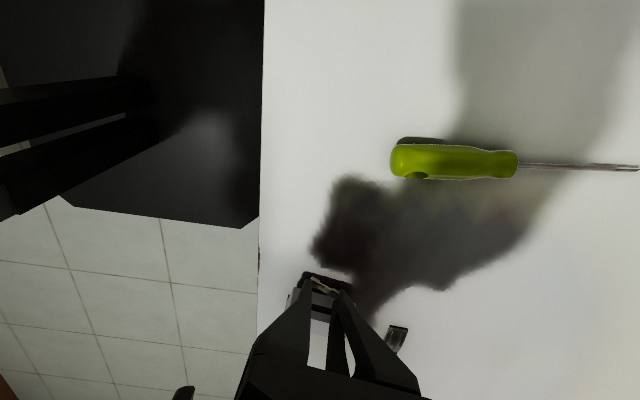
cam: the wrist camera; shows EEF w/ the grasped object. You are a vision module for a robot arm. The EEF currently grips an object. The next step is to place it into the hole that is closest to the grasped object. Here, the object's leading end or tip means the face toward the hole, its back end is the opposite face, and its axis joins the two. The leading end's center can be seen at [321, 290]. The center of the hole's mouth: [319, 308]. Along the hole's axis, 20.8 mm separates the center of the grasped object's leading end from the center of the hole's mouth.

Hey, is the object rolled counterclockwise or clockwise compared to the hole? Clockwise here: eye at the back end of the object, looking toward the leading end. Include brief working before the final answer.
Across its leading end, its midline runs from [307, 283] to [335, 298]
Matched to the hole, that would run from [306, 286] to [336, 294]
So it's rolled about 14° clockwise
So: clockwise
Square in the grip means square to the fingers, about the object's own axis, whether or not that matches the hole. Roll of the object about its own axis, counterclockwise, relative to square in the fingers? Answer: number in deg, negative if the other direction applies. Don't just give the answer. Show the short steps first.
Across its leading end, its midline runs from [307, 283] to [335, 298]
Square in the fingers, that would run from [306, 286] to [336, 295]
So it's rolled about 13° clockwise
So: -13
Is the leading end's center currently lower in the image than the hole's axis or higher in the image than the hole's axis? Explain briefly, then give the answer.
Leading end at [321, 290], hole at [319, 308]
Gap along the axis ≈ 20.8 mm
Pushed straight in, it lands at [313, 302]
Its miss has a component of 5.3 px up in the image
Scale that way ≈ 1.42 px/mm
Offset = 5.3 / 1.42 = 3.7 mm
So: higher
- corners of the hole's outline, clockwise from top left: [304, 302], [333, 309], [333, 315], [303, 307]
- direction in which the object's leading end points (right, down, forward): [-0.27, 0.56, 0.78]
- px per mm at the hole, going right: 1.4
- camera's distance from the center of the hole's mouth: 21.0 cm
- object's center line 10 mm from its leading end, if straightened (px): [325, 284]
